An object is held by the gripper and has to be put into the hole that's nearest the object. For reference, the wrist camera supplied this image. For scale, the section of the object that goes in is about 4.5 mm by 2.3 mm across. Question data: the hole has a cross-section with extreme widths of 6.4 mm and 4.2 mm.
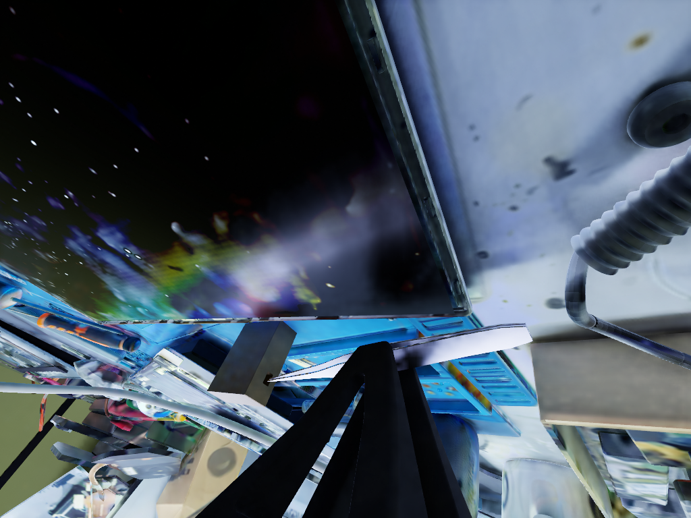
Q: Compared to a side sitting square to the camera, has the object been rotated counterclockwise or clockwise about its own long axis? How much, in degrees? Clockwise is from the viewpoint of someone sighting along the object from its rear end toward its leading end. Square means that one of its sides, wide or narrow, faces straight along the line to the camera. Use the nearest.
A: Can't tell exactly from this view: somewhere between 29.0 degrees counterclockwise and 64.0 degrees counterclockwise. A closer look or another angle would help.

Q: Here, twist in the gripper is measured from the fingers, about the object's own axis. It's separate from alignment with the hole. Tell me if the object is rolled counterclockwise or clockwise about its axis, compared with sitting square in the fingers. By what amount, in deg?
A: Can't tell exactly from this view: probably between 31.0 degrees clockwise and 4.0 degrees counterclockwise. I'd look again from closer, or from another side.

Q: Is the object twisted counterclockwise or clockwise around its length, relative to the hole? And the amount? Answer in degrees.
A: Hard to tell from this view: probably between 30.0 degrees clockwise and 6.0 degrees counterclockwise. A closer look or another angle would help.

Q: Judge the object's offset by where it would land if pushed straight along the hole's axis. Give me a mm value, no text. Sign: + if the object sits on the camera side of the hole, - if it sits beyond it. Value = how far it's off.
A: 2.2

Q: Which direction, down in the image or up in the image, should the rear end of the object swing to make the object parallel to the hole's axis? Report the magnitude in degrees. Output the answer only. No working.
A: 7.8 degrees down

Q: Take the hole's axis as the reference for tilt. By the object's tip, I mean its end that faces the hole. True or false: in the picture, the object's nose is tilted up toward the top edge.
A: False

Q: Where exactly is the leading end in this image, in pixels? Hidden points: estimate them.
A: (269, 379)

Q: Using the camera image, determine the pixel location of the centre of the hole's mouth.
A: (268, 378)

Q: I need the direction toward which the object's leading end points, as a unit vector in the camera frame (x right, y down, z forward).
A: [-0.77, 0.34, 0.54]

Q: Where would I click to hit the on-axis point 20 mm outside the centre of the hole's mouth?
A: (294, 380)

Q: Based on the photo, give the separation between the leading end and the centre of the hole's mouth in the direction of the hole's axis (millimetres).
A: 3.6

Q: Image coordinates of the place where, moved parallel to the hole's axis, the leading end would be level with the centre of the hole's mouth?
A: (264, 379)

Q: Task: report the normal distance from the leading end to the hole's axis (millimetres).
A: 2.2
